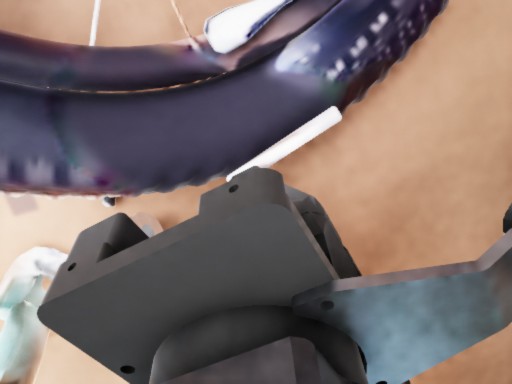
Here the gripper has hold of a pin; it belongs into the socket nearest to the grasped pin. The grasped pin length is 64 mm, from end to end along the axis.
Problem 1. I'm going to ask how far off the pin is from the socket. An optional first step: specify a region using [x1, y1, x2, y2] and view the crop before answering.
[70, 110, 270, 310]
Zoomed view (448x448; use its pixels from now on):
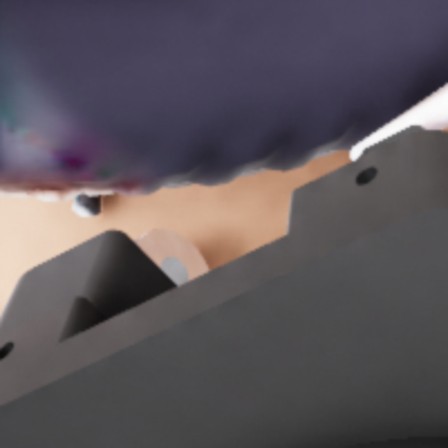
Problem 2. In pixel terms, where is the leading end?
[358, 163]
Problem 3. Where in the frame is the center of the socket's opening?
[175, 273]
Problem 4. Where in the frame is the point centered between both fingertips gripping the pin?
[395, 142]
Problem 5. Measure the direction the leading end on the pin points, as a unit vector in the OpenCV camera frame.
[-0.79, 0.49, 0.38]
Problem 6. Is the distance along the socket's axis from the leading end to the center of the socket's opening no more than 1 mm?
no
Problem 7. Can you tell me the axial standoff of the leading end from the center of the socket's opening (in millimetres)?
65.7
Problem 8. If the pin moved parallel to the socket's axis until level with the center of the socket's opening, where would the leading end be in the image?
[167, 277]
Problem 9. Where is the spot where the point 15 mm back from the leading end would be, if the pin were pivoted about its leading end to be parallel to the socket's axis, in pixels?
[409, 132]
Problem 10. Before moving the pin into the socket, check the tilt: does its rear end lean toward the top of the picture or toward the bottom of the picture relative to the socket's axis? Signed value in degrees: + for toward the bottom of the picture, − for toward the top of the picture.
-2
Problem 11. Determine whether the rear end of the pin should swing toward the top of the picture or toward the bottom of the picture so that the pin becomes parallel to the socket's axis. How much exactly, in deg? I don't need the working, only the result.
2° down
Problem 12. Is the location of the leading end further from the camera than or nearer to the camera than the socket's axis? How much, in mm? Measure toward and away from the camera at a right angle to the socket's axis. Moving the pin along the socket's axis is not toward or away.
3.0 mm nearer
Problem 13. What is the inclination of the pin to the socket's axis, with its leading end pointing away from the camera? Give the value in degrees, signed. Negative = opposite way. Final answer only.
-4
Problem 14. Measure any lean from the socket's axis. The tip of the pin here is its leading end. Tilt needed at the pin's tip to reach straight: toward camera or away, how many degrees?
Away, 4°
